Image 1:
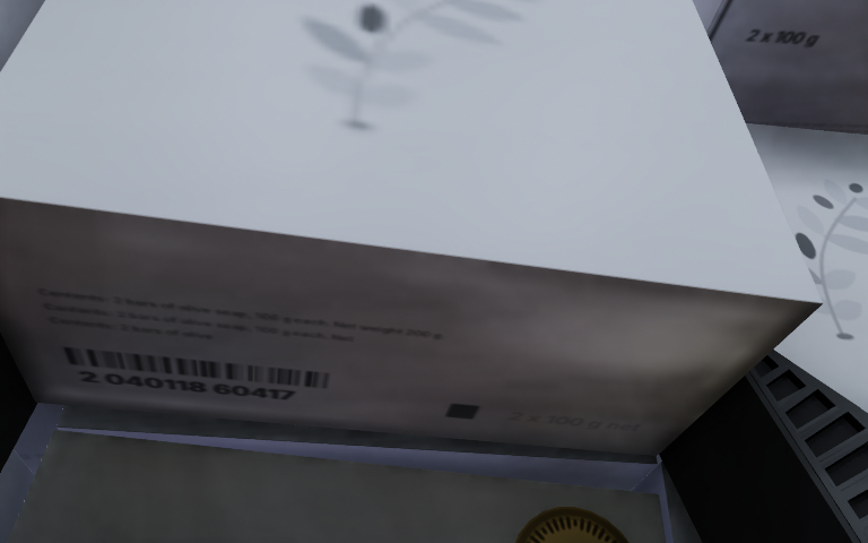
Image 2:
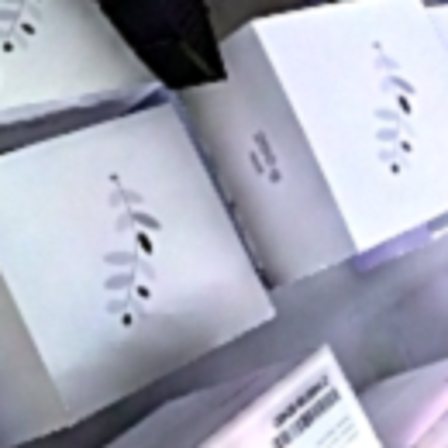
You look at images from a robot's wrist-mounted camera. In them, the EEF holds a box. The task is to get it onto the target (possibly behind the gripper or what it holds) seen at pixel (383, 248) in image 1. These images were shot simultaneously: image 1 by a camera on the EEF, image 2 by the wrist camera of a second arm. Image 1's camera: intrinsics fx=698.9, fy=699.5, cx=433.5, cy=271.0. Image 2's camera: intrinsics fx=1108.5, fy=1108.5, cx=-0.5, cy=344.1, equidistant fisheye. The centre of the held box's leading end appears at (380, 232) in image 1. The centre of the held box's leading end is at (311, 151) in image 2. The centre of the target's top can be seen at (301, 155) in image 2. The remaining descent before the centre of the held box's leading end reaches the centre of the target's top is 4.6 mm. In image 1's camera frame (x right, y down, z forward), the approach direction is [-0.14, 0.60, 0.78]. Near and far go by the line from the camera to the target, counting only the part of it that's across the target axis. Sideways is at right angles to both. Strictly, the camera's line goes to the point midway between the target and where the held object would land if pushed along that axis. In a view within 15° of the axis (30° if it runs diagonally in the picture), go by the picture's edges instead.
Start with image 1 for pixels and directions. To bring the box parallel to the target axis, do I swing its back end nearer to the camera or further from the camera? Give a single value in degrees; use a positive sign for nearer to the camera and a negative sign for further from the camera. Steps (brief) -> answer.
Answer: Leading end at (380, 232)
30 mm back along its center line: (405, 116)
If it were straight, that would be at (394, 116)
The difference has a component of 2.3 px further from the camera
At about 3.88 px/mm, that's 2.3 / 3.88 = 0.6 mm
Its back end leans asin(0.6 / 30) = 1° that way, so its leading end points nearer to the camera
So: 1

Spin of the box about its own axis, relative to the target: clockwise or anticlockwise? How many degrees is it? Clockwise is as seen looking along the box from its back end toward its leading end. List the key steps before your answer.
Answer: Across its leading end, its midline runs from (114, 197) to (616, 263)
Matched to the target, that would run from (115, 196) to (616, 264)
So it's rolled about 0°
So: 0°

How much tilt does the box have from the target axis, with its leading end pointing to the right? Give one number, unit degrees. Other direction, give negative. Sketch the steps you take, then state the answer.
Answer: Leading end at (380, 232)
30 mm back along its center line: (405, 116)
If it were straight, that would be at (394, 116)
The difference has a component of 10.5 px to the right
At about 5.93 px/mm, that's 10.5 / 5.93 = 1.8 mm
Its back end leans asin(1.8 / 30) = 3° that way, so its leading end points to the left
So: -3

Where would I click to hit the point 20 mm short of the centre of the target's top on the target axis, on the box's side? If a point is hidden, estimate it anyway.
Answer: (392, 180)

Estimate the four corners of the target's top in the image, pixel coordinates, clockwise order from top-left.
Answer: (176, 85), (593, 133), (660, 466), (52, 428)

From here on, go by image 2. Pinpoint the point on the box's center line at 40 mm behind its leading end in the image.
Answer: (379, 112)

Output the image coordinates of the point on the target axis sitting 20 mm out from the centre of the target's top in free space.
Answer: (335, 135)

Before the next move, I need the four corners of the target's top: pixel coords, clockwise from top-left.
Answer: (167, 77), (326, 43), (413, 225), (268, 291)

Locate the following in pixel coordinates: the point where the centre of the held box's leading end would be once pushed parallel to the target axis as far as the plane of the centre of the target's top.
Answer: (303, 155)

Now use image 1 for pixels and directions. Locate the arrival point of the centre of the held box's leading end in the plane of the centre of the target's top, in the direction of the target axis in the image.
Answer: (378, 246)
